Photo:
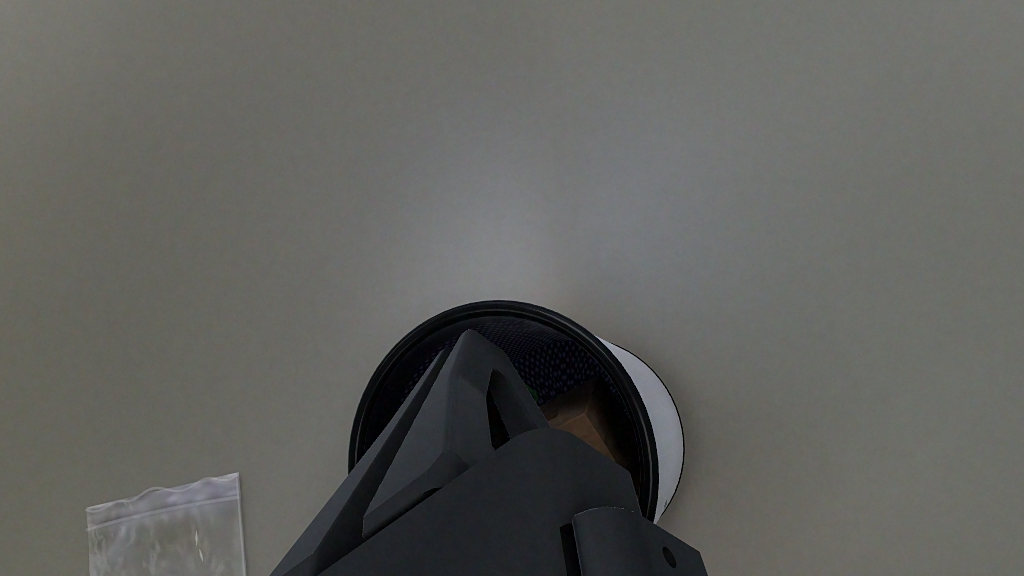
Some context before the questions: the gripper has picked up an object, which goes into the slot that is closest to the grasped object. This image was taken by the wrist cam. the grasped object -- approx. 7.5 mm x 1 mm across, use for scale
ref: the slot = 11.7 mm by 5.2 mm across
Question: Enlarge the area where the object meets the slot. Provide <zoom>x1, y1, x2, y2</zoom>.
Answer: <zoom>490, 390, 590, 490</zoom>
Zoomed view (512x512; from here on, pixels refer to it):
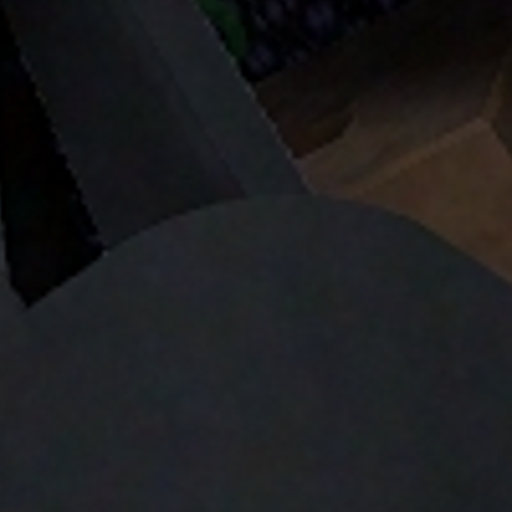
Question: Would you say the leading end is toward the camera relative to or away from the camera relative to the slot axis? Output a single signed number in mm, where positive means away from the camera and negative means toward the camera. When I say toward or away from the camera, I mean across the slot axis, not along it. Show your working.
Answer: Leading end at (226, 73), slot at (272, 159)
Gap along the axis ≈ 6.5 mm
Pushed straight in, it lands at (288, 169)
Its miss has a component of 16.7 px toward the camera
Scale that way ≈ 4.2 px/mm
Offset = 16.7 / 4.2 = 4.0 mm
=> -4.0
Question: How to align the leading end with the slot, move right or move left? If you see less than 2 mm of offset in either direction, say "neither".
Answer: neither
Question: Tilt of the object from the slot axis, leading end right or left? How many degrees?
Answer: right, 16 degrees
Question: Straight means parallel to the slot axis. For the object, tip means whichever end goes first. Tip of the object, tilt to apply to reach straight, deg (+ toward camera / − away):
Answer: 18°
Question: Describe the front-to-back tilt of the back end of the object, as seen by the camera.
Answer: Leaning toward the camera
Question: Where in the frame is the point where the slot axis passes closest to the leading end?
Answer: (211, 65)
